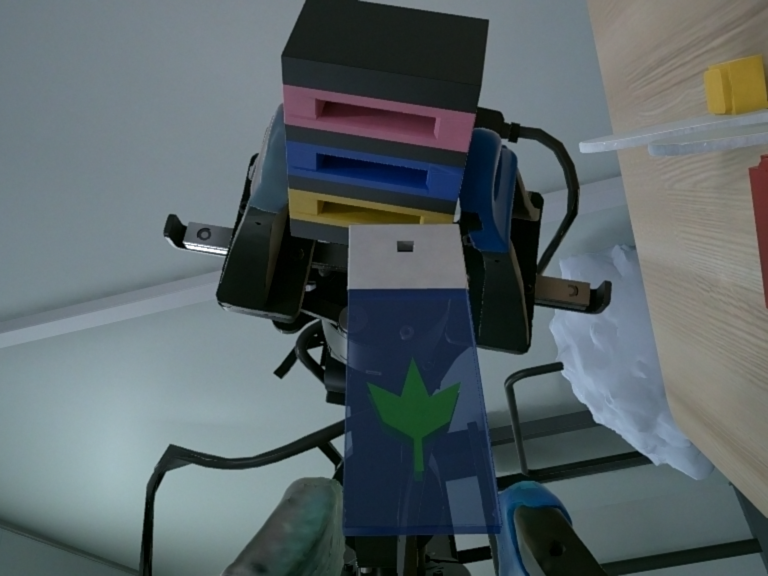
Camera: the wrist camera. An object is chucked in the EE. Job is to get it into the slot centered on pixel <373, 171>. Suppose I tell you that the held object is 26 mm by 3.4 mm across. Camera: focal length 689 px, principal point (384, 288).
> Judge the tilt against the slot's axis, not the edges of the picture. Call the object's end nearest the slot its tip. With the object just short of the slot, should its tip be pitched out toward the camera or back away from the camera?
Out toward the camera

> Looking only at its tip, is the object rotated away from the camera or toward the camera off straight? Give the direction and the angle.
Away from the camera, 8°

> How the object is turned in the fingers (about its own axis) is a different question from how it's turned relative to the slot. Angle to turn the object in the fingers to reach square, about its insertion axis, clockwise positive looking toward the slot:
-2°

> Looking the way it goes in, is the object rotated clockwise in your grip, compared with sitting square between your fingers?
Yes

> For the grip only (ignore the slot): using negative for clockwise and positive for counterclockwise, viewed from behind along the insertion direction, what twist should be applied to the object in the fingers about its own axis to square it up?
2°

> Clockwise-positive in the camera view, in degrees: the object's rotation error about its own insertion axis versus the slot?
-4°

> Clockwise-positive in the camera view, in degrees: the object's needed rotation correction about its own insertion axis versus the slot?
4°

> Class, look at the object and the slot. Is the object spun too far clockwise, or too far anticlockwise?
anticlockwise

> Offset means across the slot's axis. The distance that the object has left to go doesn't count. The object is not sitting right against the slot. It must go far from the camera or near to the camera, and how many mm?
Near to the camera, by 3.3 mm.

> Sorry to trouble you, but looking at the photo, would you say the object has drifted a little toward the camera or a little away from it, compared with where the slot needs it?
away

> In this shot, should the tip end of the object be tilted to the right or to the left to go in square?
It should be tilted to the right.

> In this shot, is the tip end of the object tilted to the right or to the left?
It's tilted to the left.

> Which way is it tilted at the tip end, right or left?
left

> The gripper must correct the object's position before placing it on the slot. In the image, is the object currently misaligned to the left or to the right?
To the right

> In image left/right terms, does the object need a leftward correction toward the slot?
Yes
